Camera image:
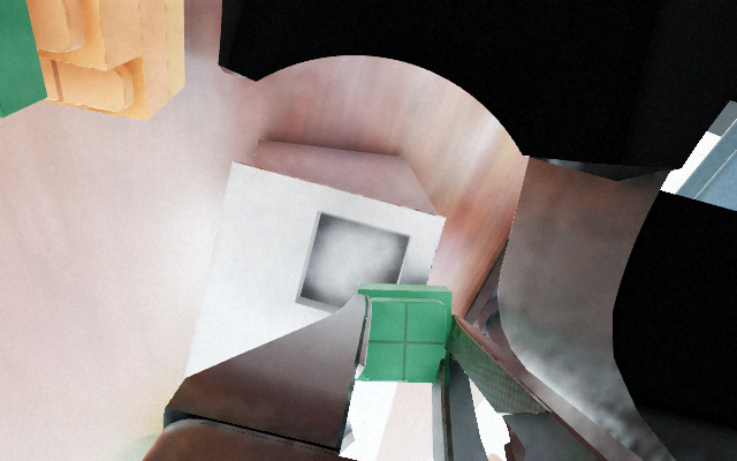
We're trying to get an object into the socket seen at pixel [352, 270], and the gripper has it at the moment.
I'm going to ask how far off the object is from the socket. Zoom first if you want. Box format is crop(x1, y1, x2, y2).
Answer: crop(240, 111, 590, 461)
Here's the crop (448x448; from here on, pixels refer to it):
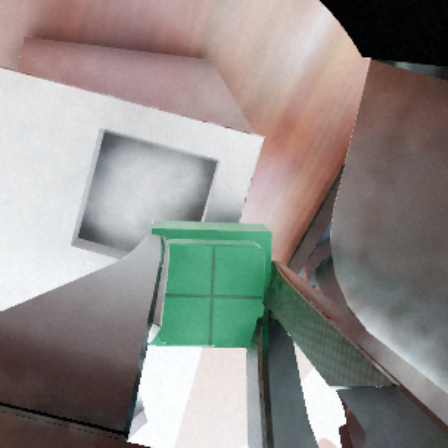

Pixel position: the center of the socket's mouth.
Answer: (144, 203)

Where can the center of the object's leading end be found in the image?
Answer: (206, 277)

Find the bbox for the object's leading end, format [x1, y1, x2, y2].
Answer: [148, 220, 264, 332]

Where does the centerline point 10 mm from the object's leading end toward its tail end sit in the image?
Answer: (210, 290)

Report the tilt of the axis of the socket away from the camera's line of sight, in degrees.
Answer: 13 deg

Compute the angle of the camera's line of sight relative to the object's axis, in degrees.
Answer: 20 deg

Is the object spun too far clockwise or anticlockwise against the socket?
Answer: anticlockwise

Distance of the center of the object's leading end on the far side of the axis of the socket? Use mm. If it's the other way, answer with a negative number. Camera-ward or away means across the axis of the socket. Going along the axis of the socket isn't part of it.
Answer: +17.6

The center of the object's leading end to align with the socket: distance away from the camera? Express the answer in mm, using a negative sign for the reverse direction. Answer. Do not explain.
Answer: -17.6

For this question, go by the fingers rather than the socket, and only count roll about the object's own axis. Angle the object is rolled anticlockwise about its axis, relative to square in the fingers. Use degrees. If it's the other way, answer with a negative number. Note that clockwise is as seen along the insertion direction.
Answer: +12

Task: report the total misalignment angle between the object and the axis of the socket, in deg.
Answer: 4 deg
